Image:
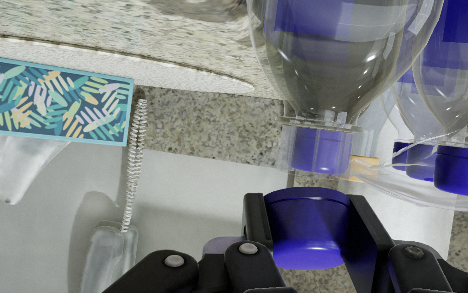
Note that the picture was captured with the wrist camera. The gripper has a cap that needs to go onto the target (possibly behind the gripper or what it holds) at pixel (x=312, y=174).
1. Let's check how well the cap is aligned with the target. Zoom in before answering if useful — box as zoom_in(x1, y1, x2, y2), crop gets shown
zoom_in(210, 123, 380, 293)
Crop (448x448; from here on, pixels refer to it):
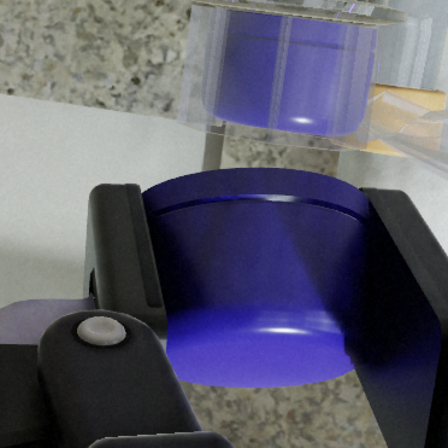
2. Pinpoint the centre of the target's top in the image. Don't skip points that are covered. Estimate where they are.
[270, 135]
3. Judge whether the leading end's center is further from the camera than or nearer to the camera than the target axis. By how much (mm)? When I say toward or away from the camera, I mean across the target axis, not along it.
9.3 mm nearer
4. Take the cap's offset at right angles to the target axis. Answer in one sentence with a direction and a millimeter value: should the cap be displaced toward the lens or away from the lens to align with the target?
It should be displaced 9.3 mm away from the lens.
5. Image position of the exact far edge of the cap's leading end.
[253, 248]
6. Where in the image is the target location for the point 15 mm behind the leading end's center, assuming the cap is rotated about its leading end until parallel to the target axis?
[232, 325]
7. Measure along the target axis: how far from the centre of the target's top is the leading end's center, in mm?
9.4 mm
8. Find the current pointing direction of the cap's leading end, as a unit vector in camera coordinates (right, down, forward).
[0.02, -0.89, 0.45]
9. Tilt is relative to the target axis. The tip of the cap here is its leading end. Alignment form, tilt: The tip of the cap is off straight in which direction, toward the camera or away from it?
The tip is off straight by 28° away from the camera.
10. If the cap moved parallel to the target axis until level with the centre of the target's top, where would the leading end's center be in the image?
[257, 139]
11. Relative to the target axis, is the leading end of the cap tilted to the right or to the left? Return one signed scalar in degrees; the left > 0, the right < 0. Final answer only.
10
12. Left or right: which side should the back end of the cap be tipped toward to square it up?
Left
